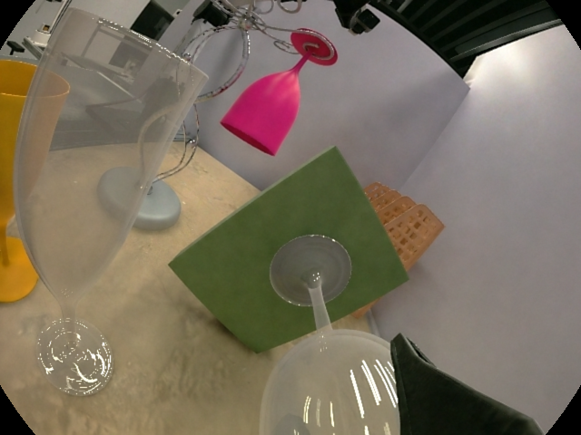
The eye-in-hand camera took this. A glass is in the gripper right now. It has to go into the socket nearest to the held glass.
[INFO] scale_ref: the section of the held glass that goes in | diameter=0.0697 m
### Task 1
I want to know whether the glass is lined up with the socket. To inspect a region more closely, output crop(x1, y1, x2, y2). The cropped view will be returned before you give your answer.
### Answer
crop(210, 85, 560, 435)
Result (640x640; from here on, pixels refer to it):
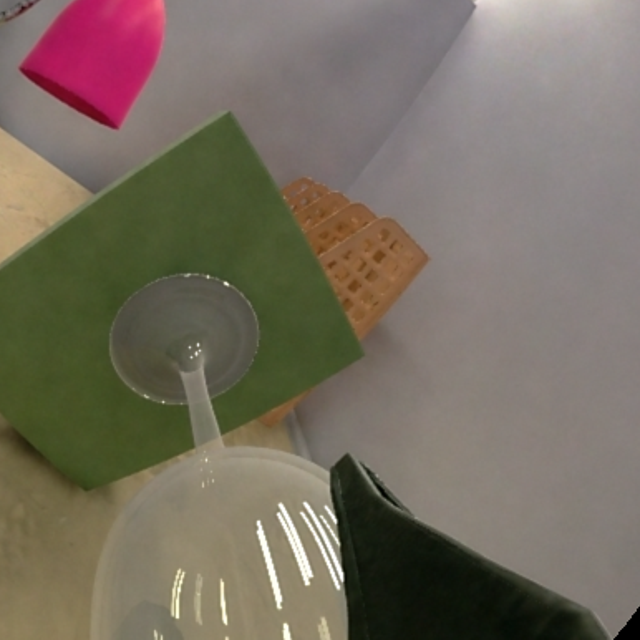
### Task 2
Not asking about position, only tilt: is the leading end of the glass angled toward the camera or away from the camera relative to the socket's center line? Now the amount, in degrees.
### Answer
away, 1 deg
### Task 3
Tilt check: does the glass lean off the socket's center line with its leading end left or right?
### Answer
left
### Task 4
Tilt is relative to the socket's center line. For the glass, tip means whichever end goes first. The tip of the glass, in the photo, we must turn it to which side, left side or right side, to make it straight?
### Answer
right
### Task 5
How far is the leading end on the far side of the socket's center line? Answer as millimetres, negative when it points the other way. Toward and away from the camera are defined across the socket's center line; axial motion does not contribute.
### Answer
-4
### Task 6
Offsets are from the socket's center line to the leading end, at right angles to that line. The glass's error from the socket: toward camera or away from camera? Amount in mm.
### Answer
Toward camera, 4 mm.
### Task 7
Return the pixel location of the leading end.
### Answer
(185, 343)
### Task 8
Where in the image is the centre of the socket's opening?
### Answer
(186, 342)
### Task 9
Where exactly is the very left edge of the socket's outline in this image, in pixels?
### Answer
(113, 348)
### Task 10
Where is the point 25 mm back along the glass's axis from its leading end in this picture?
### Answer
(192, 373)
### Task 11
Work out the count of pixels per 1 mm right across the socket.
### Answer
2.1
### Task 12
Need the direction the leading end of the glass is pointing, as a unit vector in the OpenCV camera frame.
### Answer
[-0.04, -0.29, 0.96]
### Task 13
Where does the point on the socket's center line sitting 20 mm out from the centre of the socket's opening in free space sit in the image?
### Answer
(188, 366)
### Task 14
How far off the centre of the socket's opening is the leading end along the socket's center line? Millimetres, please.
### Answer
6 mm
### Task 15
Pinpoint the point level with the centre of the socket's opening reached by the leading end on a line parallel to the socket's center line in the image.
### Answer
(184, 336)
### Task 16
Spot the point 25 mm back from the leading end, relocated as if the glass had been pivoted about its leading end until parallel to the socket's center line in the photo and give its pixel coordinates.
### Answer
(187, 374)
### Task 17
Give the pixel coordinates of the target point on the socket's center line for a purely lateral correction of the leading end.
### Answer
(187, 350)
